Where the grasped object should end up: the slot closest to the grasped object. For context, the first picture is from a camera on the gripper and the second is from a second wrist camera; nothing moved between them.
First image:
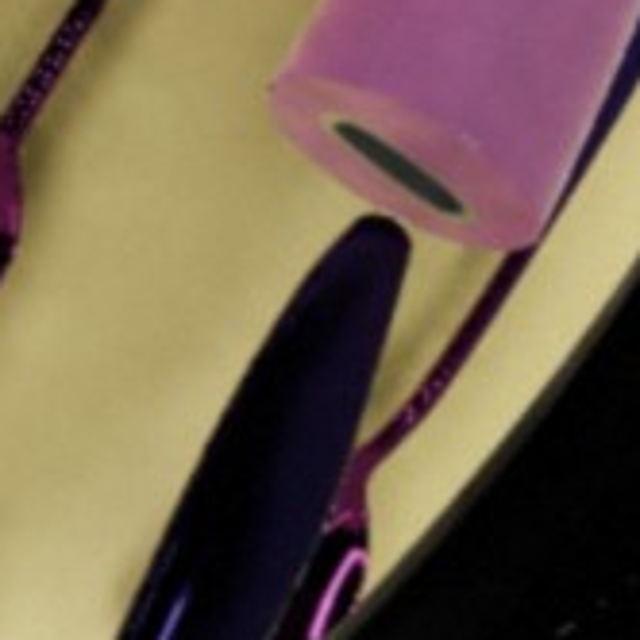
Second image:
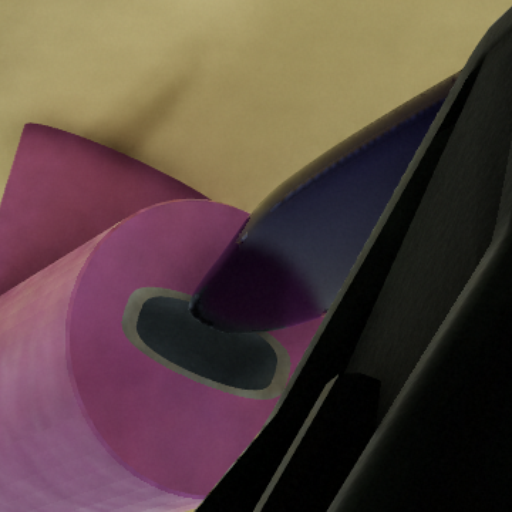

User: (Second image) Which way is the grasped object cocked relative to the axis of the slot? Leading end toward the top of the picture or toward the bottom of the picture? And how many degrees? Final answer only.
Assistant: 3° down
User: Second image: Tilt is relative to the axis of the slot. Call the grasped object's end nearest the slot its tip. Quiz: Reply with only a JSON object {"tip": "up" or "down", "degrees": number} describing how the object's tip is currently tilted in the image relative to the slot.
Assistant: {"tip": "down", "degrees": 3}
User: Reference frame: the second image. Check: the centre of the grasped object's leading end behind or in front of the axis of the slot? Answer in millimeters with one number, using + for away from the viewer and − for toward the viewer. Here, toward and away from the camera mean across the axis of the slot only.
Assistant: -0.9
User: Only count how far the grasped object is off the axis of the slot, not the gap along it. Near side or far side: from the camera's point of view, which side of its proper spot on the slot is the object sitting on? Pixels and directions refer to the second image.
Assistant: Near side
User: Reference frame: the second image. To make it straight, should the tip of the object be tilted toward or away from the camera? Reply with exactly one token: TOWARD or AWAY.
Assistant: TOWARD
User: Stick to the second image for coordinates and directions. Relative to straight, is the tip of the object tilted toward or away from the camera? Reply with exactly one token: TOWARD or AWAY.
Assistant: AWAY
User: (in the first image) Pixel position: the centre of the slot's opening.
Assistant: [400, 169]
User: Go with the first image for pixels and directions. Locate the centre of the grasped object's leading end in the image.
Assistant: [391, 217]
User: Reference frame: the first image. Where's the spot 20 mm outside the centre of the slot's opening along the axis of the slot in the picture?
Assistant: [321, 312]
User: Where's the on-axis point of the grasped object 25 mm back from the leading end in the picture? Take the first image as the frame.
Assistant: [304, 407]
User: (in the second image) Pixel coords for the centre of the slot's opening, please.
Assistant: [208, 343]
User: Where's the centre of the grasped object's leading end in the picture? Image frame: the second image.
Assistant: [212, 316]
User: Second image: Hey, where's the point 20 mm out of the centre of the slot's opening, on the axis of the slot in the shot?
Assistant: [285, 309]
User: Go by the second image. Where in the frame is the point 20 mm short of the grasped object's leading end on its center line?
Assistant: [278, 274]
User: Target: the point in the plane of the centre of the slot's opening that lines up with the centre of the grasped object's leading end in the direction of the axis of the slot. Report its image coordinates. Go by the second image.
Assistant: [193, 325]
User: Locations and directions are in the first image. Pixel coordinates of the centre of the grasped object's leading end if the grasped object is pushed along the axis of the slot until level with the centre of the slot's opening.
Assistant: [410, 182]
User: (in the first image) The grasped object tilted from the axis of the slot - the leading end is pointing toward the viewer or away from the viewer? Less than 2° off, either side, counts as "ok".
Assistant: ok
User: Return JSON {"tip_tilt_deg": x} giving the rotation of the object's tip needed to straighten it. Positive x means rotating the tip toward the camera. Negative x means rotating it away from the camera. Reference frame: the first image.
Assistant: {"tip_tilt_deg": -2}
